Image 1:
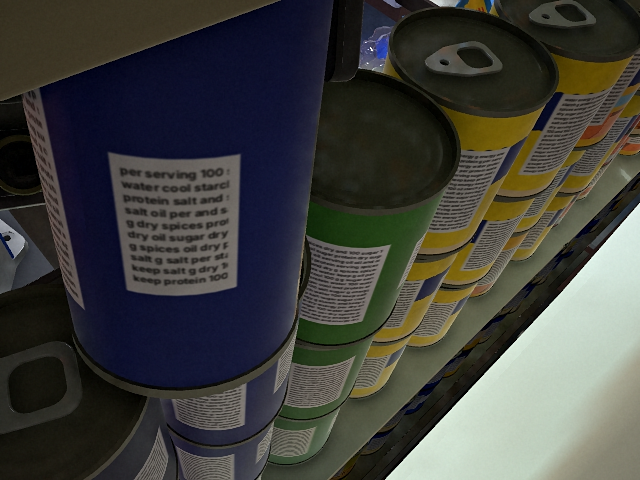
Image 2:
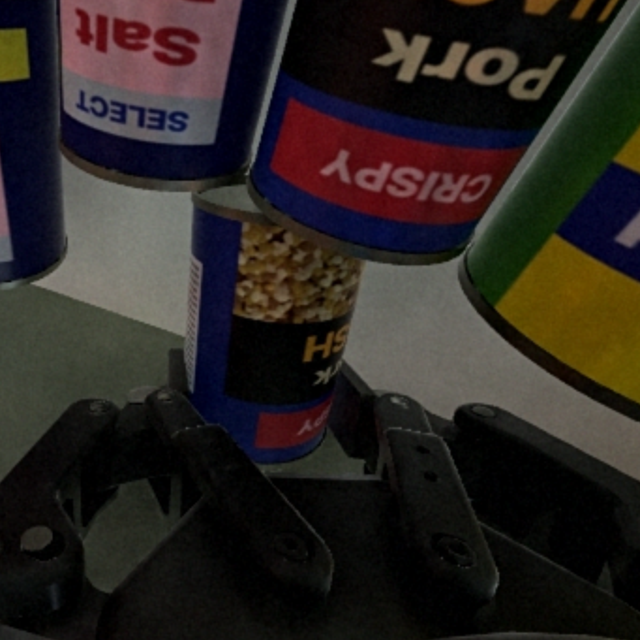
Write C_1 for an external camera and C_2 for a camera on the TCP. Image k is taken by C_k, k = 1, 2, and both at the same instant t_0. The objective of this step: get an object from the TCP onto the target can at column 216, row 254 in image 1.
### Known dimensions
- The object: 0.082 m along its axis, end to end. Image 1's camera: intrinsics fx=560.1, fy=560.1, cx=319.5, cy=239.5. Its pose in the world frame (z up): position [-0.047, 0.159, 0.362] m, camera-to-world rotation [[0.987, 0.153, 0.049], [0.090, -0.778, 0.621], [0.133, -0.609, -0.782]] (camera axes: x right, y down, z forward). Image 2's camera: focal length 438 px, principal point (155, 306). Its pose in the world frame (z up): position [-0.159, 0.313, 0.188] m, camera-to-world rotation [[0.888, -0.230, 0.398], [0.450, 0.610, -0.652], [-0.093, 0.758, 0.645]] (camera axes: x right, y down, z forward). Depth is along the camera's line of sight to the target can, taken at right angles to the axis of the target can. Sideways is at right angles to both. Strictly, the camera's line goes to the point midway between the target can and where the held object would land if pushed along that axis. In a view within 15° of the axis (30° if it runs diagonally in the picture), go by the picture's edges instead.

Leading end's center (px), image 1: (189, 307)
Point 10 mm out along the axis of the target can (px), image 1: (215, 232)
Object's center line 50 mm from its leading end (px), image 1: (181, 118)
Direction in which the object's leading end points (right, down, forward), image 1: [-0.11, 0.78, 0.61]
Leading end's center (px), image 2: (283, 191)
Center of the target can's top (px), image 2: (351, 204)
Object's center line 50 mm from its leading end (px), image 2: (261, 341)
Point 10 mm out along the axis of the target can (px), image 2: (337, 238)
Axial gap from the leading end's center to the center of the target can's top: 6.5 mm
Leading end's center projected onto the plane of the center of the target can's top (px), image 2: (290, 170)
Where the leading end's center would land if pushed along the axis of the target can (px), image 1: (190, 320)

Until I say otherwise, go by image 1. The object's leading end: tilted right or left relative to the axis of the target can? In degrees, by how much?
Left, 1.3°

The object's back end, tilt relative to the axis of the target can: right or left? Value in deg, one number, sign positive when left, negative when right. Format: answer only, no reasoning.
-1.3

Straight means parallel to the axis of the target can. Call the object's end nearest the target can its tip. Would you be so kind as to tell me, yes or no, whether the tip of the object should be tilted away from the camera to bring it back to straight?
Yes

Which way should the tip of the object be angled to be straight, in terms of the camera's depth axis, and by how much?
Away from the camera, 14.0°

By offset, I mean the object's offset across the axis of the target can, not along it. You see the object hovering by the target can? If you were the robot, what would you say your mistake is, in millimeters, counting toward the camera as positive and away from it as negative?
+19.9 mm

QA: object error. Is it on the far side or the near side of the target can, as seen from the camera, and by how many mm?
Near side, 19.9 mm

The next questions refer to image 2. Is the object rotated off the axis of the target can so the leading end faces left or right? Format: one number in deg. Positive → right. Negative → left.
-9.2

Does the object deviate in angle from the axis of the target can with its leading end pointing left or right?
Left
